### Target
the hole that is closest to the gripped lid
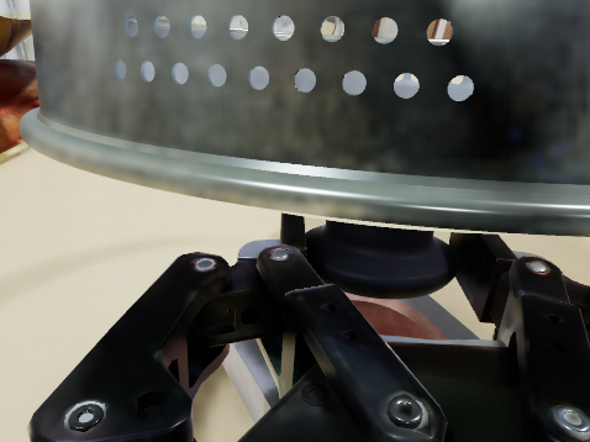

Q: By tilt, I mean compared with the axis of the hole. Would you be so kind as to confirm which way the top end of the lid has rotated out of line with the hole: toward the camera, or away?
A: Away
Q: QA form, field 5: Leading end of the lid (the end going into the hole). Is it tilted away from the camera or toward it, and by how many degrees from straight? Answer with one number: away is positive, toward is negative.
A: -13.6°
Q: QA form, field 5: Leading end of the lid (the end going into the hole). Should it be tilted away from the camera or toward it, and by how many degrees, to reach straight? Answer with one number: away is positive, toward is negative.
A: 13.6°
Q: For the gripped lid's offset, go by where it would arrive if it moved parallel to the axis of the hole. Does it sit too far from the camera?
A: Yes.
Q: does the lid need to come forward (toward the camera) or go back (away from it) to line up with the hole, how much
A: forward, 2.5 mm
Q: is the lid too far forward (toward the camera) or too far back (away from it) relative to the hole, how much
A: too far back, 2.5 mm
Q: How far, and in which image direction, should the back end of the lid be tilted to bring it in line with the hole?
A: 3.4° to the right
